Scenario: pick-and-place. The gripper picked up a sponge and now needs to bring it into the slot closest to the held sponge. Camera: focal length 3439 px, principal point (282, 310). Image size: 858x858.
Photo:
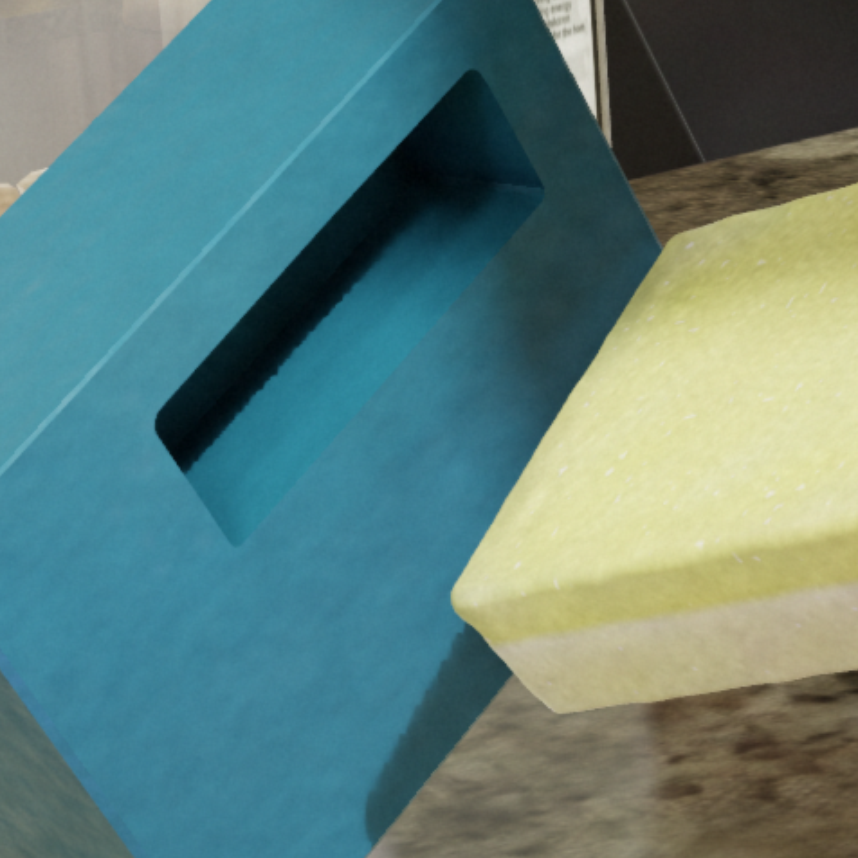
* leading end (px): (607, 465)
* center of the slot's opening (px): (357, 301)
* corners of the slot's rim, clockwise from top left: (475, 59), (548, 194), (234, 553), (147, 419)
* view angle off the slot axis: 43°
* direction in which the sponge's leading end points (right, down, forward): [-0.61, 0.19, 0.77]
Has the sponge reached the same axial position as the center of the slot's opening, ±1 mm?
no
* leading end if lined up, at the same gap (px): (512, 328)
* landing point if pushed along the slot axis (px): (452, 433)
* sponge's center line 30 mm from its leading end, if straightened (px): (789, 503)
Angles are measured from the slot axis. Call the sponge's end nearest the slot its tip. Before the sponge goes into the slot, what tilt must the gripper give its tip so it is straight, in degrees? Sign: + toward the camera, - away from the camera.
+6°
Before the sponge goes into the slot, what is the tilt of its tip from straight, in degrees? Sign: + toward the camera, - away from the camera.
-6°
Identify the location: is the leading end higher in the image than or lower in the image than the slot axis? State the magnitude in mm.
lower, 15 mm
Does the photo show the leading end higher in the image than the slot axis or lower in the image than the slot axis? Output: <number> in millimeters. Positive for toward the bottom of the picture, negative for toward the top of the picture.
15
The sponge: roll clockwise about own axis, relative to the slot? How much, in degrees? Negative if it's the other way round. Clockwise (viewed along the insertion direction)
-1
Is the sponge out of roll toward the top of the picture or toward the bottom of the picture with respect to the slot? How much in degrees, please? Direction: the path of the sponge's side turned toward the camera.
down, 1°
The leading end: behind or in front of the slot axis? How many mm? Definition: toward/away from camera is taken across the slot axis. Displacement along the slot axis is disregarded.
behind, 22 mm
